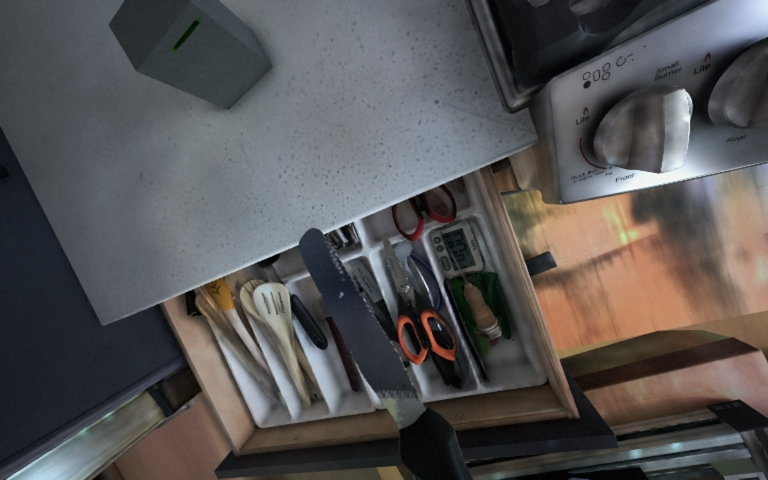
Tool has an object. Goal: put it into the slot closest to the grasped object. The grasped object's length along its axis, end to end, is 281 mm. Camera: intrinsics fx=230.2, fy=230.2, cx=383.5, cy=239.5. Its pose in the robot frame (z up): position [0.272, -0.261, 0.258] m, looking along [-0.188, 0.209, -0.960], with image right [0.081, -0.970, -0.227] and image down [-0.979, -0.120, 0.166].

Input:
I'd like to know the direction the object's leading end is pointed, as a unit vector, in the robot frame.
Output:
[0.59, 0.71, -0.38]
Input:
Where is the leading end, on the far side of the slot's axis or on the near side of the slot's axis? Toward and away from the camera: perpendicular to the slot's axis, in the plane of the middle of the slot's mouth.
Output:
far side
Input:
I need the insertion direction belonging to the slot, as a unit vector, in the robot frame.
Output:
[0.82, 0.58, 0.00]
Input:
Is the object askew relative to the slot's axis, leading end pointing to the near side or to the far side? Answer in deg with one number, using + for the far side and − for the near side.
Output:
27
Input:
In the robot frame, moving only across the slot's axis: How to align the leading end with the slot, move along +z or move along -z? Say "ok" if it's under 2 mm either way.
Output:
+z
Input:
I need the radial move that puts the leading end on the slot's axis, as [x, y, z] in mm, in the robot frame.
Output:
[0.6, -0.8, 5.0]
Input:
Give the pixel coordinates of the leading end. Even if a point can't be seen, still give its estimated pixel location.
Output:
x=304, y=233
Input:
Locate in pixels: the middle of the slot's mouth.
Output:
x=186, y=35
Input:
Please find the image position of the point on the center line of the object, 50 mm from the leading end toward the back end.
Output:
x=333, y=282
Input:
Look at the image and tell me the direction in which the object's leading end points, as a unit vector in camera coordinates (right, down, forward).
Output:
[-0.56, -0.73, 0.40]
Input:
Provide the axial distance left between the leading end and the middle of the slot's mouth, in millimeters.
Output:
177.2 mm
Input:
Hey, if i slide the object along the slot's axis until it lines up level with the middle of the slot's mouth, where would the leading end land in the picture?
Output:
x=191, y=40
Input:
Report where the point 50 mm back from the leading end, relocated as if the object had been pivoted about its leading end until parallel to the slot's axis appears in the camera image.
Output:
x=335, y=286
